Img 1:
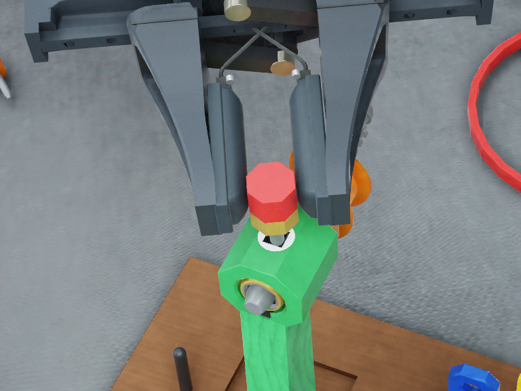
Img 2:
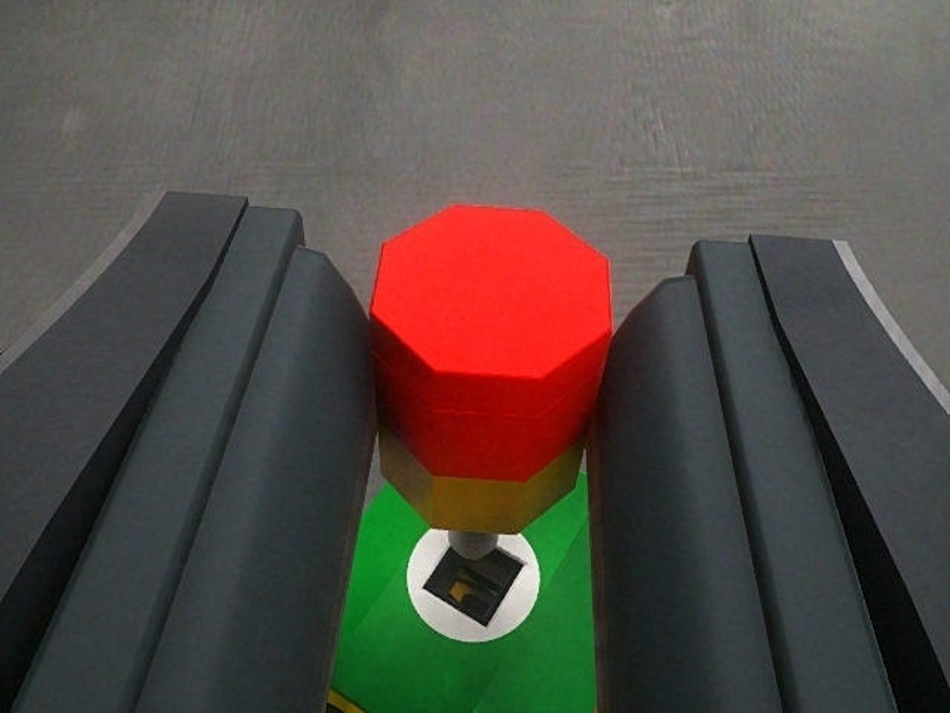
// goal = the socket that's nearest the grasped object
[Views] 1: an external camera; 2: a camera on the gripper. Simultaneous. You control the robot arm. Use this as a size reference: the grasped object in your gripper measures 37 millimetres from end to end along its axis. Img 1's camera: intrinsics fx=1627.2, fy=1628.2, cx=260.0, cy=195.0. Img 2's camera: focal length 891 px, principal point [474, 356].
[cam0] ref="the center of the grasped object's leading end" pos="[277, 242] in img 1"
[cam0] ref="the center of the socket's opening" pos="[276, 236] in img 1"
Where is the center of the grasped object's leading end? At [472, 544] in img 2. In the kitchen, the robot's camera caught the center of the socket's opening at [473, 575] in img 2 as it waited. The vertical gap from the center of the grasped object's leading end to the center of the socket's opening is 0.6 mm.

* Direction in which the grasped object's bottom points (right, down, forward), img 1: [0.07, 0.55, 0.83]
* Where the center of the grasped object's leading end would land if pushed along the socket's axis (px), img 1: [277, 243]
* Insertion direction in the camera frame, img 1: [0.06, 0.63, 0.78]

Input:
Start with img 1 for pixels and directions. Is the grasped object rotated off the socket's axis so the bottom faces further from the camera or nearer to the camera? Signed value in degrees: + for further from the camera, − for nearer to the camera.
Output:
5

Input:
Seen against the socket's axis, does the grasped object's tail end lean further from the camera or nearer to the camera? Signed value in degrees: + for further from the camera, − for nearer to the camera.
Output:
-5
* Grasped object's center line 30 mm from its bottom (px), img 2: [488, 349]
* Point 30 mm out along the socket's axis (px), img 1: [271, 181]
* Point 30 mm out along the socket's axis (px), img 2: [483, 418]
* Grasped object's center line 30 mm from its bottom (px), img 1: [272, 193]

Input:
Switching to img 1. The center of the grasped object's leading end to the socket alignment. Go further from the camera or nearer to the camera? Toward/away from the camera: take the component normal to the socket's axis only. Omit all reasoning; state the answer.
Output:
Further

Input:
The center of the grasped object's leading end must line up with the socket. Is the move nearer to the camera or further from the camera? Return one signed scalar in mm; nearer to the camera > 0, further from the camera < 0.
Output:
-3.0
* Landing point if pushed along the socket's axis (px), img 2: [472, 546]

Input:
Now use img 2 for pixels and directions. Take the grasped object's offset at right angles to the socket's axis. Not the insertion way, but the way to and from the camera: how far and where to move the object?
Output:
3.0 mm closer to the camera
